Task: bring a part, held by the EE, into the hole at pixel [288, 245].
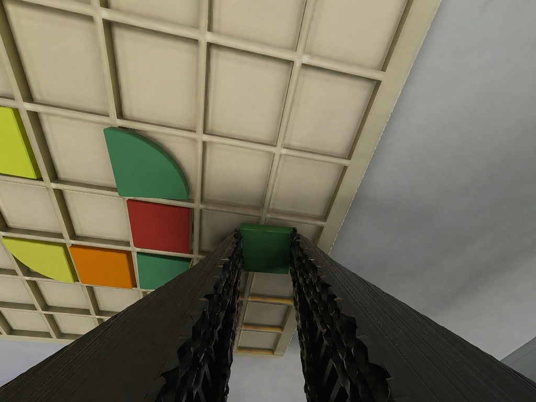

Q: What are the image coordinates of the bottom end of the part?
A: [265, 246]
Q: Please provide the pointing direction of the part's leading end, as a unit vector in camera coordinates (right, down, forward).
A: [-0.02, -0.47, 0.88]
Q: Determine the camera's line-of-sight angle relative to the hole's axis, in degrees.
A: 41 deg
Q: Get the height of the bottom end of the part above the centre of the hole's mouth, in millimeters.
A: 0.5 mm
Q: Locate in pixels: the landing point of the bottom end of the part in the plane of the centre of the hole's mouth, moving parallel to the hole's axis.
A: [265, 245]
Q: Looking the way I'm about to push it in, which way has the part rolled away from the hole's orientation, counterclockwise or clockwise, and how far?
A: Counterclockwise, 4°.
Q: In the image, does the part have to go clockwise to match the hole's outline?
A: Yes.
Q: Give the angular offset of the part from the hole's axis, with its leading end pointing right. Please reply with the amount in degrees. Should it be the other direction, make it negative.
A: 0
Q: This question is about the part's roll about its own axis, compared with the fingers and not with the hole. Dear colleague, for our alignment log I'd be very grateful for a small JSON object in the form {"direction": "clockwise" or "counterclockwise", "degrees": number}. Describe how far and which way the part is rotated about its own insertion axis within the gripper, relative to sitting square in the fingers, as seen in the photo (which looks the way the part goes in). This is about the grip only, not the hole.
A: {"direction": "clockwise", "degrees": 6}
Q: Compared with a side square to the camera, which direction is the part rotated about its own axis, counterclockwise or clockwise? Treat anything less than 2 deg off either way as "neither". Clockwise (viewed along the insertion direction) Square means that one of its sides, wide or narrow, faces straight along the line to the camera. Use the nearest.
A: clockwise
